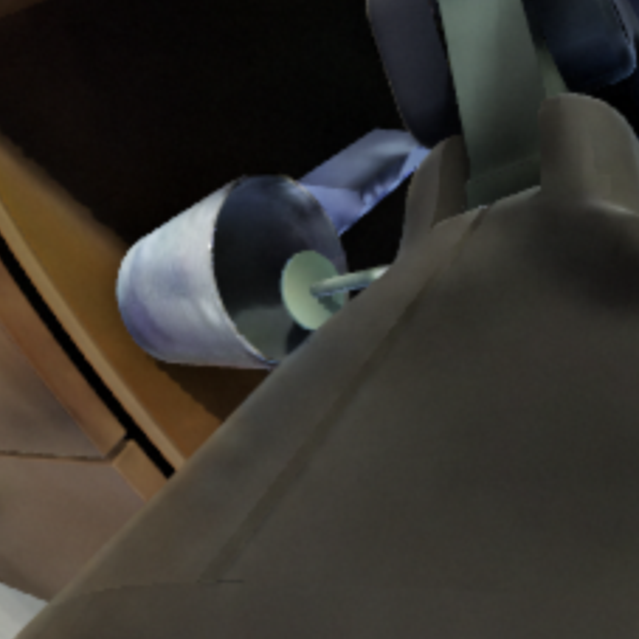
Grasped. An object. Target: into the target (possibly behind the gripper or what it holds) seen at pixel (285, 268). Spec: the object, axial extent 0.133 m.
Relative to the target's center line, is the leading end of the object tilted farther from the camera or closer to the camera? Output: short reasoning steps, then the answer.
If it were straight, the object would be seen about 48° from end-on
It's seen about 42° from end-on
Its tail end leans 48 - 42 = 6° closer to the camera, so its leading end points farther from the camera
So: farther

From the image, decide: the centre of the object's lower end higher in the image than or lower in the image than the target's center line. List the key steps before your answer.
Leading end at (310, 290), target at (285, 268)
Gap along the axis ≈ 9.8 mm
Pushed straight in, it lands at (289, 295)
Its miss has a component of 27.7 px down in the image
Scale that way ≈ 3.0 px/mm
Offset = 27.7 / 3.0 = 9.2 mm
So: lower
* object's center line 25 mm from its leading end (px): (364, 278)
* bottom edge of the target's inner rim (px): (310, 360)
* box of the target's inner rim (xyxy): [213, 176, 347, 362]
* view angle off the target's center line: 47°
